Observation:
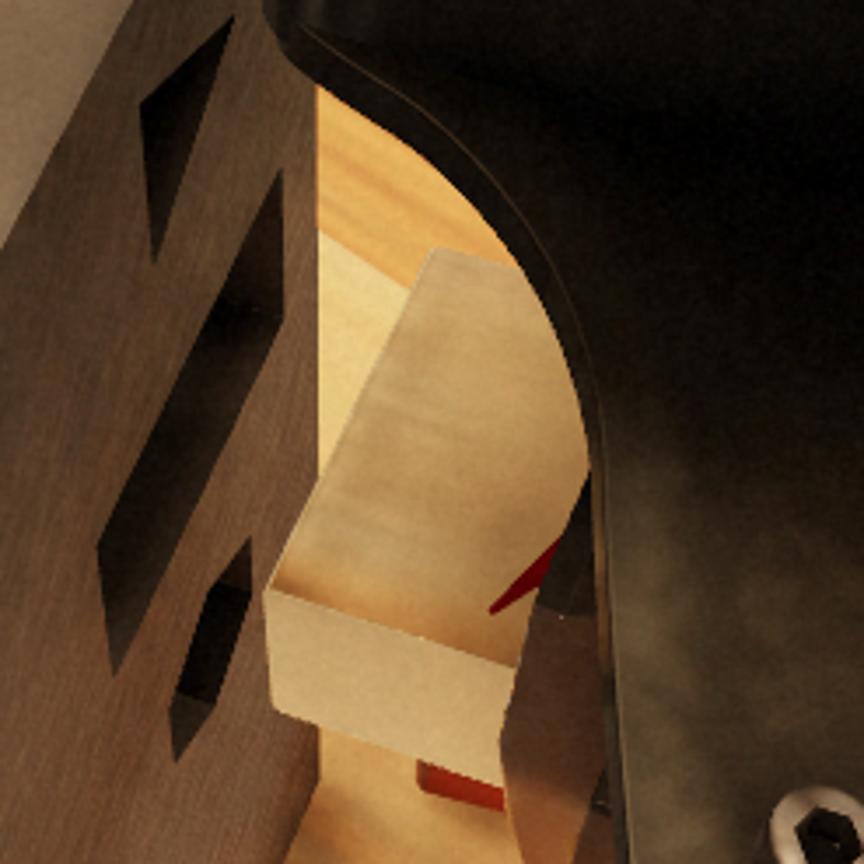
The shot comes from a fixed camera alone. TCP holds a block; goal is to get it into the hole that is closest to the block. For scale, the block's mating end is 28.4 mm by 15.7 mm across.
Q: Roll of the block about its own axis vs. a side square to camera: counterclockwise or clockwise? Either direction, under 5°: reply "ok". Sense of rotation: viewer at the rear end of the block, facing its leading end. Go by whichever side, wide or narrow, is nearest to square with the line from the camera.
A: Clockwise
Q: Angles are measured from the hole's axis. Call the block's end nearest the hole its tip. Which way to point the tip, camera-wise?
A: Toward the camera.
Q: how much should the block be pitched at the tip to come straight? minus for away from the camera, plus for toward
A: +4°
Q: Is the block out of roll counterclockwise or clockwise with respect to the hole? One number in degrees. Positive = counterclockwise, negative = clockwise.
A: -2
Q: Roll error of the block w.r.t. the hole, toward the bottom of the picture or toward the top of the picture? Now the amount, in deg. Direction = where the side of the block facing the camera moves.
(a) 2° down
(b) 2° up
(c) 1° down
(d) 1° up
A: b
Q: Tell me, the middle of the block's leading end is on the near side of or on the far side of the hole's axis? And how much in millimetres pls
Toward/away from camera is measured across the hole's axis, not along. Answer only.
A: Near side, 0.1 mm
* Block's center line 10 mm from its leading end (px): (494, 521)
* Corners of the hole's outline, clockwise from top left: (281, 162), (285, 318), (112, 682), (95, 545)
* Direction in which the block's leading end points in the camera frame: [-0.88, -0.29, 0.38]
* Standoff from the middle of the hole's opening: 10.5 mm
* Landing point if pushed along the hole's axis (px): (196, 426)
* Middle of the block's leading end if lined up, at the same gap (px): (348, 473)
